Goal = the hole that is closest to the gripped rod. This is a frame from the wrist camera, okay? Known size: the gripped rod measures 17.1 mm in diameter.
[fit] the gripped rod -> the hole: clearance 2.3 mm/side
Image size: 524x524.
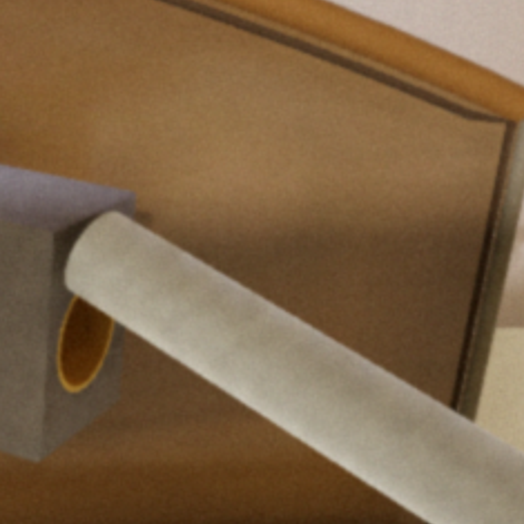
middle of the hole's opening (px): (87,334)
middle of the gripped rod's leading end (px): (95,252)
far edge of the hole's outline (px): (109,337)
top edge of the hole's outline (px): (100,281)
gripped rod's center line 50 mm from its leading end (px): (320,391)
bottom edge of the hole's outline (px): (74,386)
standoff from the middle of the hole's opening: 3.8 mm
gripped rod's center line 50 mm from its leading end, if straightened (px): (356,312)
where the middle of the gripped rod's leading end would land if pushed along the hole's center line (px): (77,248)

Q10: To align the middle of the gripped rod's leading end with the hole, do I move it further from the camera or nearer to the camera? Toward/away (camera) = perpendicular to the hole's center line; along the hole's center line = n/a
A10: further

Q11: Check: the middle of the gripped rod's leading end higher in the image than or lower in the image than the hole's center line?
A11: higher

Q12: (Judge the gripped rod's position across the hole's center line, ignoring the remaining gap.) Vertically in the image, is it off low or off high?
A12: High

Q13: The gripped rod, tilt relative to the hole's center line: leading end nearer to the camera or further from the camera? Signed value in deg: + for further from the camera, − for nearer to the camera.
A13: +3

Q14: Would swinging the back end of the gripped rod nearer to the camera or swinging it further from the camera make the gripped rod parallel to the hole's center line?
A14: further

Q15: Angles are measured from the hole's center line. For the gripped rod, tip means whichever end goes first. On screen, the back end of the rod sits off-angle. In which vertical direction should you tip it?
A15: Up
